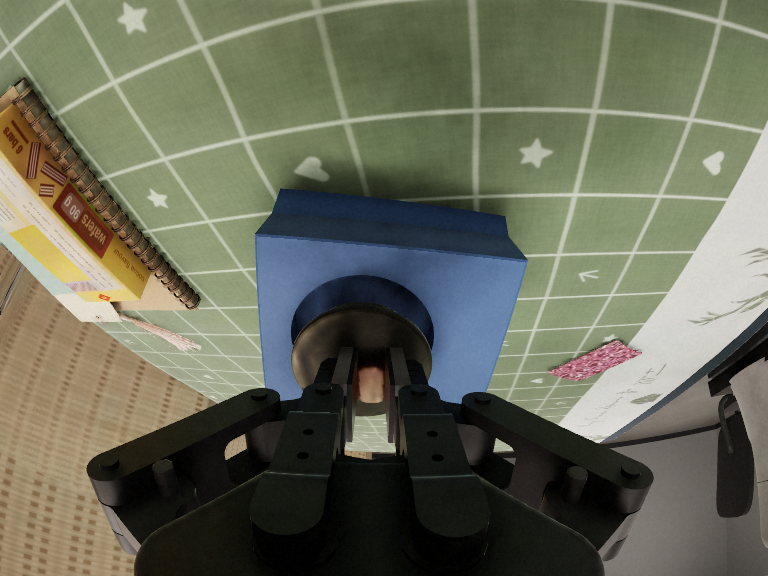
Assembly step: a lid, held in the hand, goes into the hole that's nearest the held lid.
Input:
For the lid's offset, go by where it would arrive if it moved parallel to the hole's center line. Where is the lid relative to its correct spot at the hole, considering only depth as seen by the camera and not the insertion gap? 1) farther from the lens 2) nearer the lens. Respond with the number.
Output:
1
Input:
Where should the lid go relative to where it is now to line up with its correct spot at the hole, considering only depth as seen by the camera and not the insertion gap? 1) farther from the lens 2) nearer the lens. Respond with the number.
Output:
2
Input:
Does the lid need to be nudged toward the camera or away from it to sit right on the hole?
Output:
Toward it
